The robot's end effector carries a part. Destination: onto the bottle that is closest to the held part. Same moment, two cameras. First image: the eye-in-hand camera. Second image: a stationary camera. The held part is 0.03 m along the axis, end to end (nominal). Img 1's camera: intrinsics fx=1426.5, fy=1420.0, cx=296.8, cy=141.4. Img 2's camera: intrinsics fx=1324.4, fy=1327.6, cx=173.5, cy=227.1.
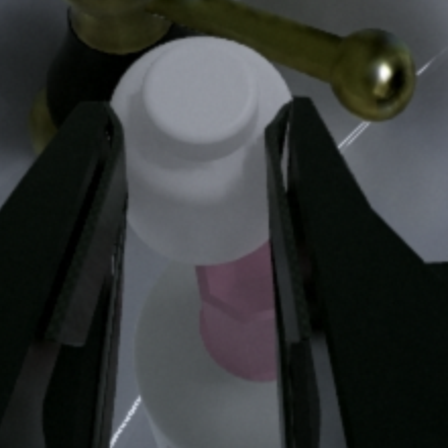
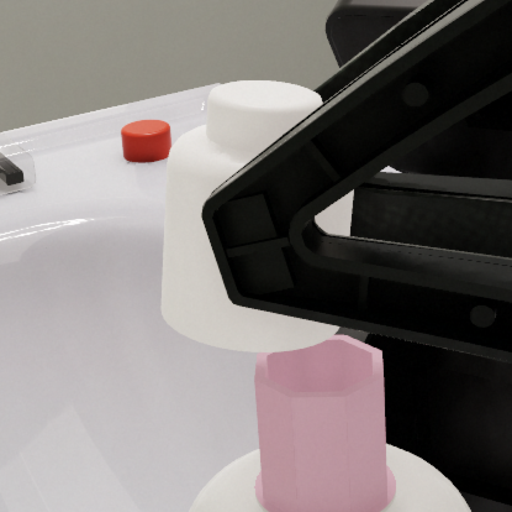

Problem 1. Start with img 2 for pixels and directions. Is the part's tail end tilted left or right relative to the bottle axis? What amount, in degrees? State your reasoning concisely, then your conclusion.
Lower end at (251, 312)
20 mm back along its center line: (260, 166)
If it were straight, that would be at (241, 169)
The difference has a component of 19.9 px right
At about 8.0 px/mm, that's 19.9 / 8.0 = 2.5 mm
Its tail end leans asin(2.5 / 20) = 7° that way, so its lower end points left
Answer: right, 7 deg
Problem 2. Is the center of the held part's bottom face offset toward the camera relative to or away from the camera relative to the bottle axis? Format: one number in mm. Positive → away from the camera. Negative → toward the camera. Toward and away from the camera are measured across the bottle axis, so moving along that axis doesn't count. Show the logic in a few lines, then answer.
Img 2: lower end at (251, 312), bottle at (319, 364)
Img 1: lower end at (205, 184), bottle at (256, 265)
Let g be the gap along the axis, d the offset away from img 2's camera, and s the offset to the right in img 2
s ≈ -8.7 mm
In img 2 it looks 7.2 mm out along the axis: 0.87 g + 0.49 d + 0.01 s = 7.2
In img 1 it looks -5.2 mm across the axis (right is positive): 0.99 d + 0.12 s = -5.2
Solving: g = 10.7 mm, d = -4.2 mm
Answer: -4.2
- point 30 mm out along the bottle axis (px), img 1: (240, 159)
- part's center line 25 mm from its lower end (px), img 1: (201, 105)
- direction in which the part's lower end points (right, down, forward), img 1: [-0.04, 0.41, 0.91]
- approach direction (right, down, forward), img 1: [0.04, 0.51, 0.86]
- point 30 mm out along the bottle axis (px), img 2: (309, 158)
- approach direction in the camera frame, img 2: [0.09, 0.92, 0.39]
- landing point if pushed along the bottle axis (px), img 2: (256, 383)
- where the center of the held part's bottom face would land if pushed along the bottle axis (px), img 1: (212, 220)
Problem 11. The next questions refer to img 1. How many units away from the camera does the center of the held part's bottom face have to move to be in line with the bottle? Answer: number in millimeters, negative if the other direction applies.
-8.3
